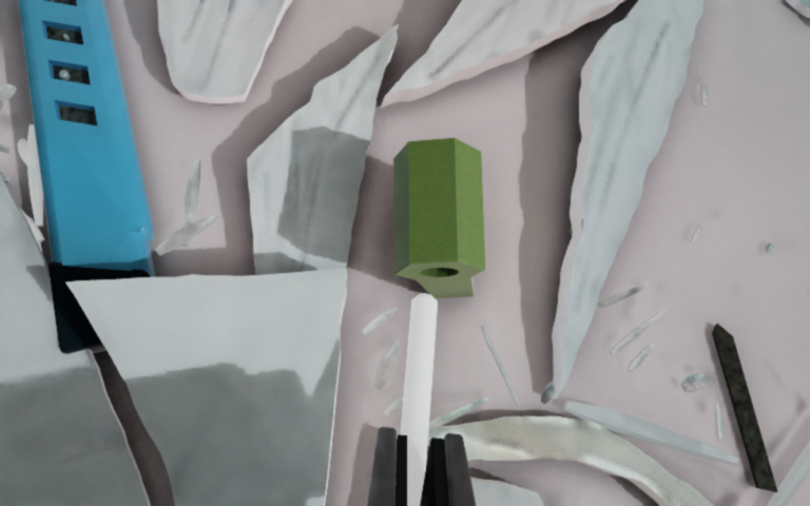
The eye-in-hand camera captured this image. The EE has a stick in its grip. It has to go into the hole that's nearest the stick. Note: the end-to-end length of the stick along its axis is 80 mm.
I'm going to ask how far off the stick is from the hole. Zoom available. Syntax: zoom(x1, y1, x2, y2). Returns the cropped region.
zoom(370, 220, 540, 390)
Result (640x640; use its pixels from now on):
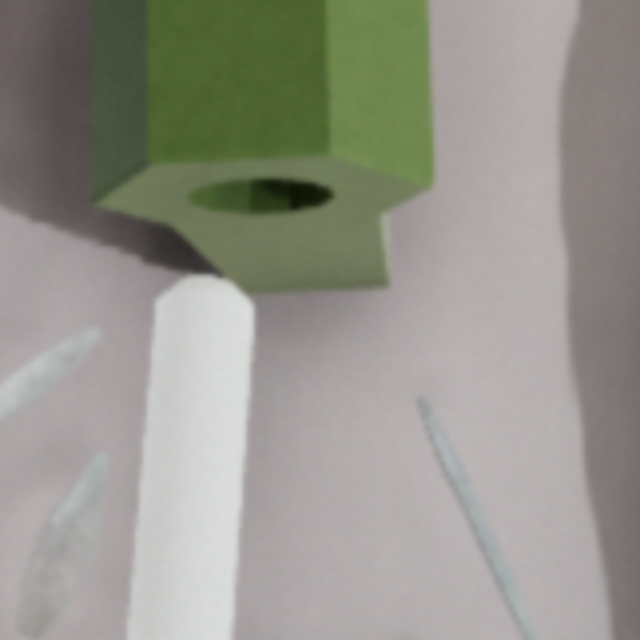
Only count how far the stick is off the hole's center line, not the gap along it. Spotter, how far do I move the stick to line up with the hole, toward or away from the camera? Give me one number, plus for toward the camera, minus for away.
-2.9 mm
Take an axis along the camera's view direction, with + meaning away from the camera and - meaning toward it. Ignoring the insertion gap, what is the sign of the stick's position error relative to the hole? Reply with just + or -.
-
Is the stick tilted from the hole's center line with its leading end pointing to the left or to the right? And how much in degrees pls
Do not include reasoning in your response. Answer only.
Right, 5°
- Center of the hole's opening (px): [260, 196]
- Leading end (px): [207, 285]
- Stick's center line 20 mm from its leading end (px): [185, 559]
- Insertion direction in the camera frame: [-0.01, -0.96, 0.26]
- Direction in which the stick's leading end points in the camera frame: [0.08, -0.91, 0.40]
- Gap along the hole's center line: 7.1 mm
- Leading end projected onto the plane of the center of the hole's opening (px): [205, 188]
